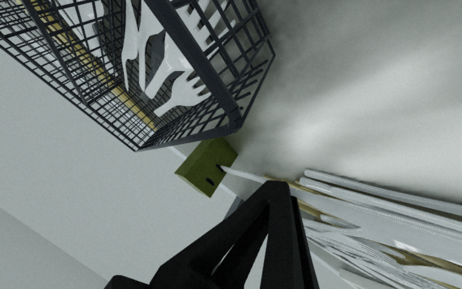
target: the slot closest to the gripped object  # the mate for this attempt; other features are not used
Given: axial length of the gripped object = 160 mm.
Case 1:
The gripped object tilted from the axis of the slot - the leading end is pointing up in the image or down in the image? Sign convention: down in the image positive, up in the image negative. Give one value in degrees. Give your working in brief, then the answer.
Leading end at (222, 168)
50 mm back along its center line: (254, 179)
If it were straight, that would be at (257, 173)
The difference has a component of 6.3 px down in the image
At about 1.24 px/mm, that's 6.3 / 1.24 = 5.1 mm
Its rear end leans asin(5.1 / 50) = 6° that way, so its leading end points up in the image
So: -6
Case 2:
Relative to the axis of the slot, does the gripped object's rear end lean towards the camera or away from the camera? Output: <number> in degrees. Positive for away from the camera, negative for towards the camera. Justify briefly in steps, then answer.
If it were straight, the gripped object would be seen about 36° from end-on
It's seen about 33° from end-on
Its rear end leans 36 - 33 = 3° towards the camera, so its leading end points away from the camera
So: -3
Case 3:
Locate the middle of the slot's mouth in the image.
(219, 167)
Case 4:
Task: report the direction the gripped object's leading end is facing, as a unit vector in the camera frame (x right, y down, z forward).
[-0.56, -0.04, 0.83]
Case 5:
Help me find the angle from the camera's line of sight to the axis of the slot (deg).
34 degrees
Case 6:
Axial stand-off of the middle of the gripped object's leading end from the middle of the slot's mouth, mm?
6.0 mm
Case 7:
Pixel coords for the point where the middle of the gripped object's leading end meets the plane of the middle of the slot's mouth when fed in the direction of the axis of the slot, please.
(219, 167)
